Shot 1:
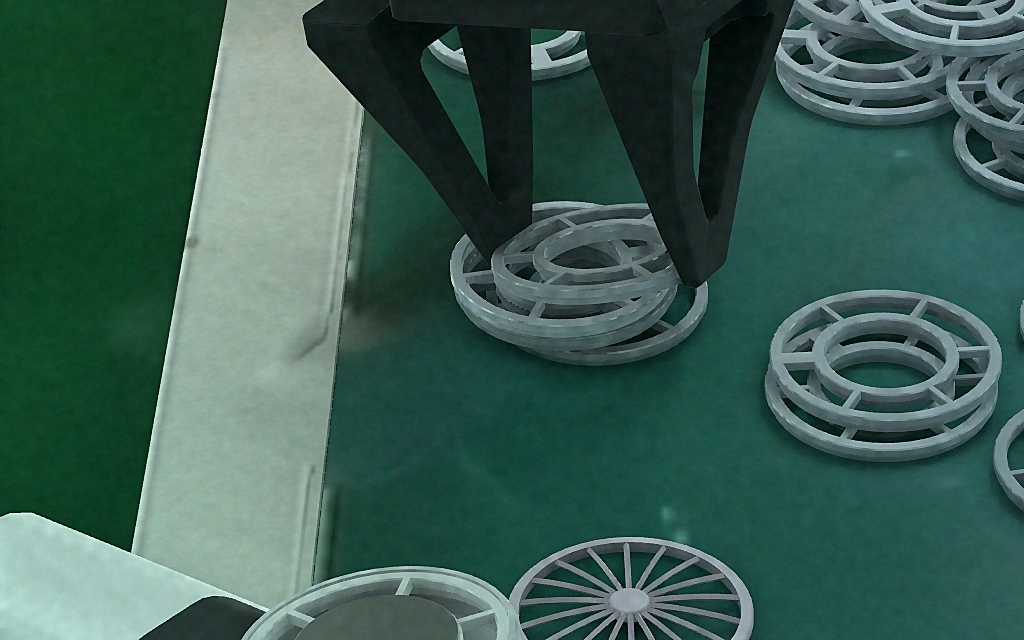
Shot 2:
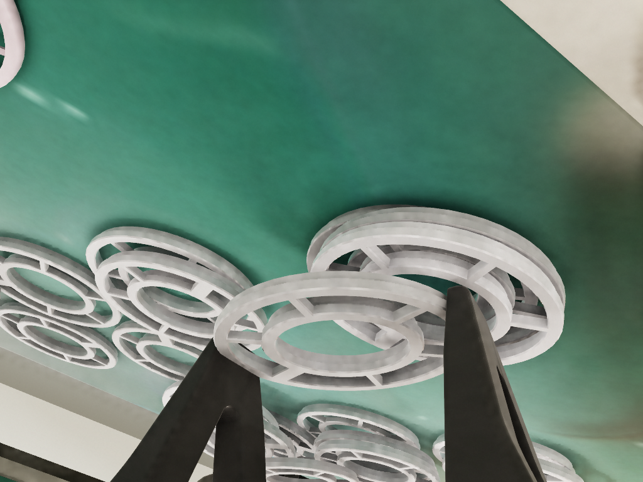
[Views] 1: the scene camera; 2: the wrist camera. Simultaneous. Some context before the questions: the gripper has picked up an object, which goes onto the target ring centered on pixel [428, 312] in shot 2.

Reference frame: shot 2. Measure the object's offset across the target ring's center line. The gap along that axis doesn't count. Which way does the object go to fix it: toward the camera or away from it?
Toward the camera, 1.8 mm.

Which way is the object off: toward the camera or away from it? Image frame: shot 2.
Away from the camera, 1.8 mm.

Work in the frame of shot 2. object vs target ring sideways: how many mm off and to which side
16.7 mm, left

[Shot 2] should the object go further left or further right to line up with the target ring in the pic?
further right

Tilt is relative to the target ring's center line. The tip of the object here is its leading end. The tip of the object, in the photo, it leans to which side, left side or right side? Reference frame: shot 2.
left

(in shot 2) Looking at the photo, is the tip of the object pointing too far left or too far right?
It's pointing too far left.

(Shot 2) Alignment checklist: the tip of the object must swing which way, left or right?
right
